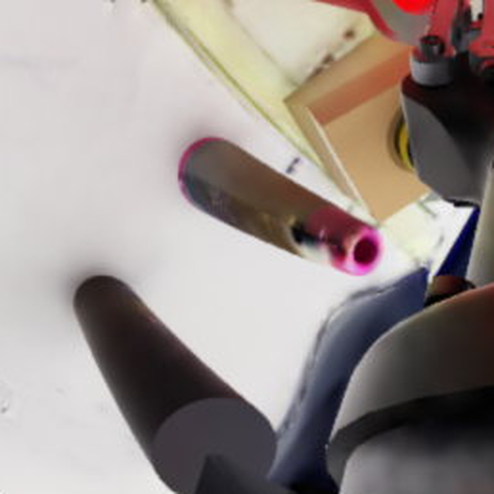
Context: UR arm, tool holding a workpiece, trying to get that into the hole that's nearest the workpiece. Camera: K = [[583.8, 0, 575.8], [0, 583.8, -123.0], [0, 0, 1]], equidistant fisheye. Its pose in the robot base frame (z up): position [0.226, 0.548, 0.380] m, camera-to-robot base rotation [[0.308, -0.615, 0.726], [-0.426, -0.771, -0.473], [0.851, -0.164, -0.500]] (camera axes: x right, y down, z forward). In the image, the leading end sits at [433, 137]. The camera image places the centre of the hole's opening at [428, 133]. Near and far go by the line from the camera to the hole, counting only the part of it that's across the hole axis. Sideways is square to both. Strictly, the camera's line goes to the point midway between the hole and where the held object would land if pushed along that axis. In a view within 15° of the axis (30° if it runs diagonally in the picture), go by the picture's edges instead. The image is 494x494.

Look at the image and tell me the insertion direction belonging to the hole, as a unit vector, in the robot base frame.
[0.37, 0.00, -0.93]

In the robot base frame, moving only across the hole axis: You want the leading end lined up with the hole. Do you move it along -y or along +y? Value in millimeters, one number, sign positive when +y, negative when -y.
-0.2

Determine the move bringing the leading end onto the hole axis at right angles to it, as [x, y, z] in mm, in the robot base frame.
[0.7, -0.2, 0.3]

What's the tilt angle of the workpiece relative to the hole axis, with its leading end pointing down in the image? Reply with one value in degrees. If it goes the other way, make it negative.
7.3

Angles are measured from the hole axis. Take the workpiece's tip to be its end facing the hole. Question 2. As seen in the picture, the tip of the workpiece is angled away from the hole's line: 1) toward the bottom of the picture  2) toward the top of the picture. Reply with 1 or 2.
1

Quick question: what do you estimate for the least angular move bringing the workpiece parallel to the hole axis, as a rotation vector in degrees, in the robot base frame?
[2, -7, 1]
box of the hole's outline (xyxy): [393, 97, 461, 167]
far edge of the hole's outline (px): [451, 151]
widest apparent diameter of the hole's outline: 75 px
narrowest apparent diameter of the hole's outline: 61 px
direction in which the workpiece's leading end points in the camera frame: [-0.73, 0.04, 0.68]
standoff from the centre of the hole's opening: 7.0 mm
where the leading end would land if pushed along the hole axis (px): [428, 133]
